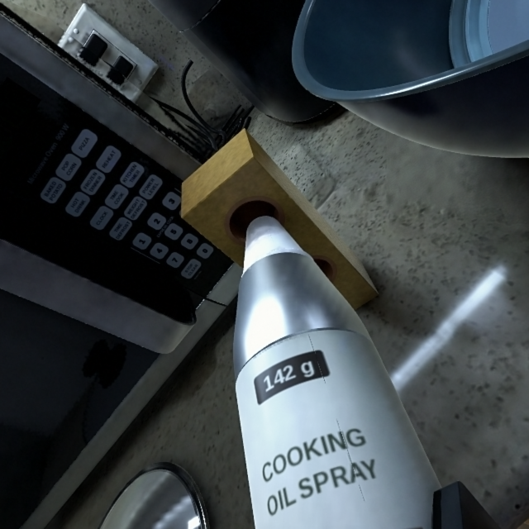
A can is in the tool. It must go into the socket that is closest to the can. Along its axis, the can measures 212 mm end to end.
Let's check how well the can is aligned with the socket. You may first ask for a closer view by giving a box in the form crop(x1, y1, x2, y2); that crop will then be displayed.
crop(160, 190, 340, 370)
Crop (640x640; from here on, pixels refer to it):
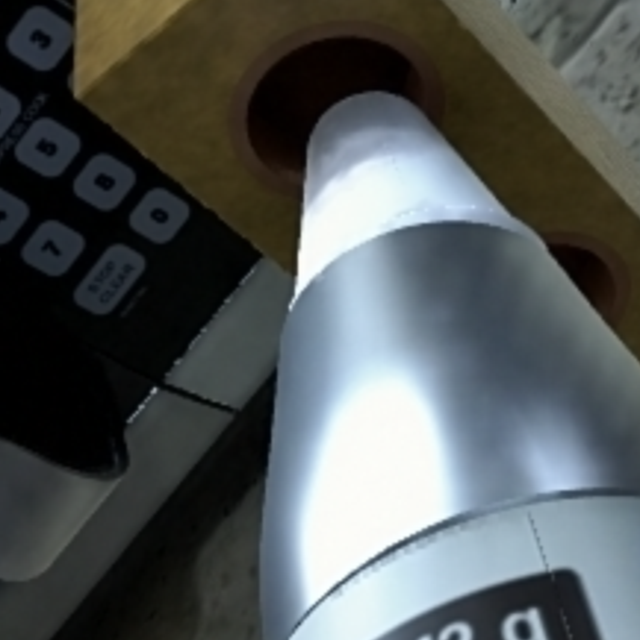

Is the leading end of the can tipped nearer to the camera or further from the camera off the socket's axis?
nearer

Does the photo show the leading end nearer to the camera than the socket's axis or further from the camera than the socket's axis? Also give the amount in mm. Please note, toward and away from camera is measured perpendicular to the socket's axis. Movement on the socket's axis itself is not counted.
further, 1.8 mm
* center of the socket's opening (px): [337, 115]
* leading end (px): [366, 131]
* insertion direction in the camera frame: [-0.15, -0.62, 0.77]
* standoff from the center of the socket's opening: 3.6 mm
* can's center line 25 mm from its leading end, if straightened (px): [393, 232]
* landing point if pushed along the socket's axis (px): [362, 118]
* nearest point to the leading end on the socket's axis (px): [340, 128]
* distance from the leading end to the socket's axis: 4.0 mm
